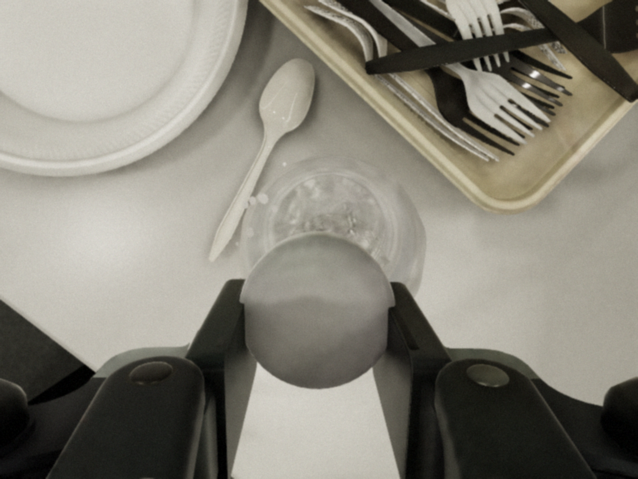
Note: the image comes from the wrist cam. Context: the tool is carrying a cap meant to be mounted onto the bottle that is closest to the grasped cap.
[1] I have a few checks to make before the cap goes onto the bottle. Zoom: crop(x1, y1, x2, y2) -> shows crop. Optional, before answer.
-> crop(190, 150, 460, 420)
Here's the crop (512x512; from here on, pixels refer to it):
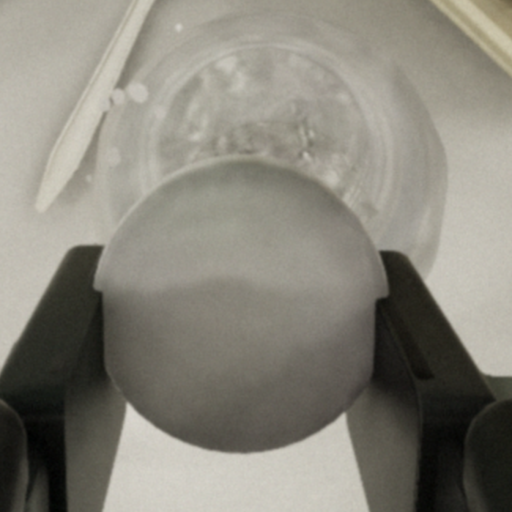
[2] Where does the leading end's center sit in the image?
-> (241, 284)
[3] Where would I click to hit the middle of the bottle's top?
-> (275, 232)
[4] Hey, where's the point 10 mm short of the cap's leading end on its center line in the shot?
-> (240, 307)
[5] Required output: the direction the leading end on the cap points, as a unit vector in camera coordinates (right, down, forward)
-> [0.00, -0.09, 1.00]
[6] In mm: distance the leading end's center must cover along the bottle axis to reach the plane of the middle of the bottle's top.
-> Can't tell exactly from nearly end-on: roughly 0 to 4 mm. A side view would help.
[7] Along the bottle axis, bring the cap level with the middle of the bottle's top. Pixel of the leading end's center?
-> (241, 280)
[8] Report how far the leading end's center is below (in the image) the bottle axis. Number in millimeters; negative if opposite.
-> 5.6
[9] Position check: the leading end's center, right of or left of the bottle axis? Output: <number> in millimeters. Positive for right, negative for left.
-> -3.8
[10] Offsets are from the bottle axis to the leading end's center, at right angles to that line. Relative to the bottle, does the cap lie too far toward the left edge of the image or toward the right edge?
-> It lies too far toward the left edge.
